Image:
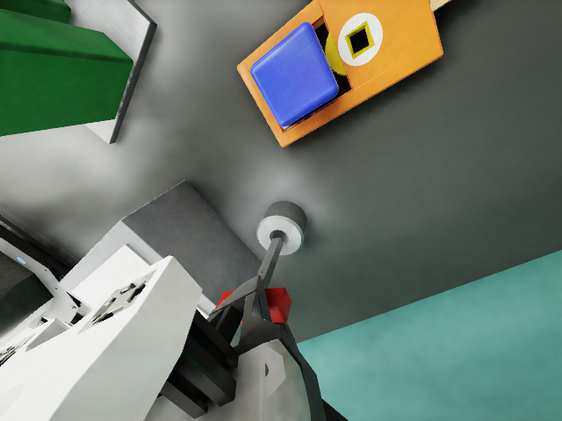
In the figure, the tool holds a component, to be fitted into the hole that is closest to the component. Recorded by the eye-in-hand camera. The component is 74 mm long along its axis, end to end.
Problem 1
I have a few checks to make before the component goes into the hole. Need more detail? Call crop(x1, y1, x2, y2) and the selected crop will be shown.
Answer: crop(220, 180, 320, 280)
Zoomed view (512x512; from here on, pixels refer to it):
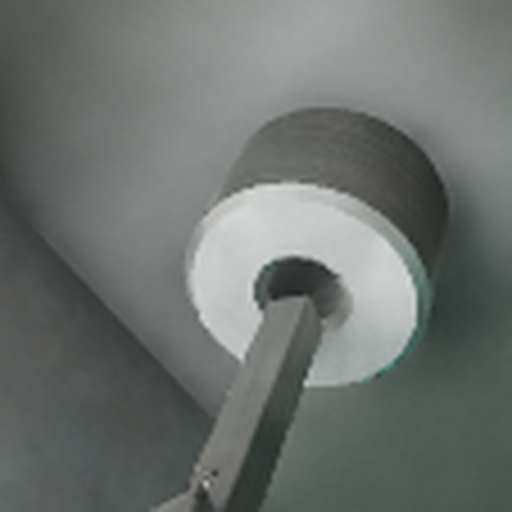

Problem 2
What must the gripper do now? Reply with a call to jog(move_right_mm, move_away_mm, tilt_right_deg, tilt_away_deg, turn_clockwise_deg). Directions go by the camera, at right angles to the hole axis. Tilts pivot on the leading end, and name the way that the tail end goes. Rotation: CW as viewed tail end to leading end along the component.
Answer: jog(-0.2, 0.0, 1, 0, 0)
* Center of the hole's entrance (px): (302, 296)
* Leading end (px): (297, 314)
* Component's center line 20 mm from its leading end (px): (266, 392)
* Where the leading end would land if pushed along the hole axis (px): (303, 297)
